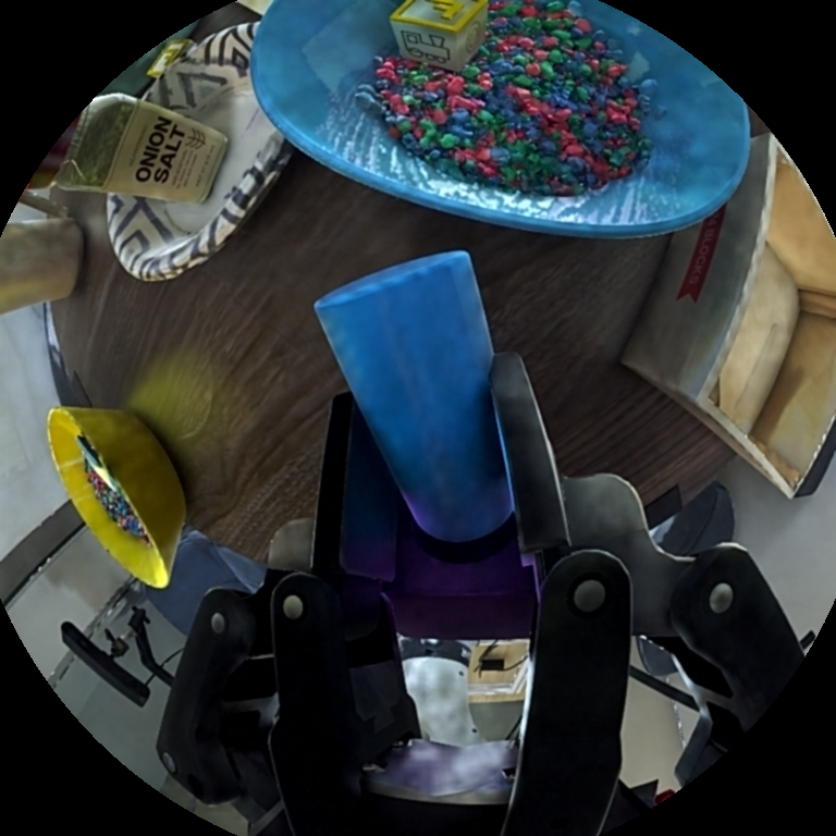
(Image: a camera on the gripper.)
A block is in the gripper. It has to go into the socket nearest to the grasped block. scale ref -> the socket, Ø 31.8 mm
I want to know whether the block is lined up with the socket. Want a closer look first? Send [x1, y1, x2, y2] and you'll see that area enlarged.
[240, 220, 660, 640]
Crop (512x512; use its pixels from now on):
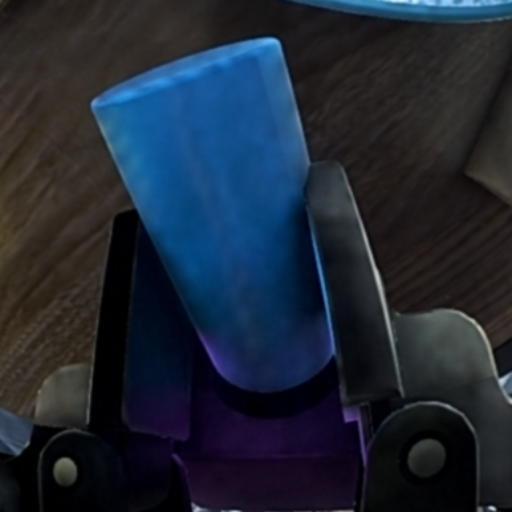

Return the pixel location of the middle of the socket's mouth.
(276, 355)

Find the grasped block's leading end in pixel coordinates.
(274, 338)

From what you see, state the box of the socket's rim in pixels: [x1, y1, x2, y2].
[208, 303, 347, 418]

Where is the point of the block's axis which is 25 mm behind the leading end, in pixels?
(246, 251)

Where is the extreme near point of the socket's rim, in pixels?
(294, 414)

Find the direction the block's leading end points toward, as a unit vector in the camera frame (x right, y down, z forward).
[0.30, 0.80, 0.52]

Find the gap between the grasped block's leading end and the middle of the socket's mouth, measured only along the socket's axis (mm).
2.4

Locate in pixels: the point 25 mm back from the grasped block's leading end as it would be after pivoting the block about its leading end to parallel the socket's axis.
(248, 254)

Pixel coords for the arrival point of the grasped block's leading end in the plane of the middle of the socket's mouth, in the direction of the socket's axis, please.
(276, 345)

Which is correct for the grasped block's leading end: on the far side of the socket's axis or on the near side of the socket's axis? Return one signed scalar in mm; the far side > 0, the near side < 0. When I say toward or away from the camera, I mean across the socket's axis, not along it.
2.8

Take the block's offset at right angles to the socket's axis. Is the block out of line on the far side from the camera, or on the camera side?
On the far side from the camera, 2.8 mm.

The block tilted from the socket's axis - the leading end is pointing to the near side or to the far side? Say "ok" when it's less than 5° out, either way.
ok

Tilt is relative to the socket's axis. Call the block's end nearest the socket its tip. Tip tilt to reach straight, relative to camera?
3° away from the camera.

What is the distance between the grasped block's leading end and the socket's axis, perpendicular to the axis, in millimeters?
2.9
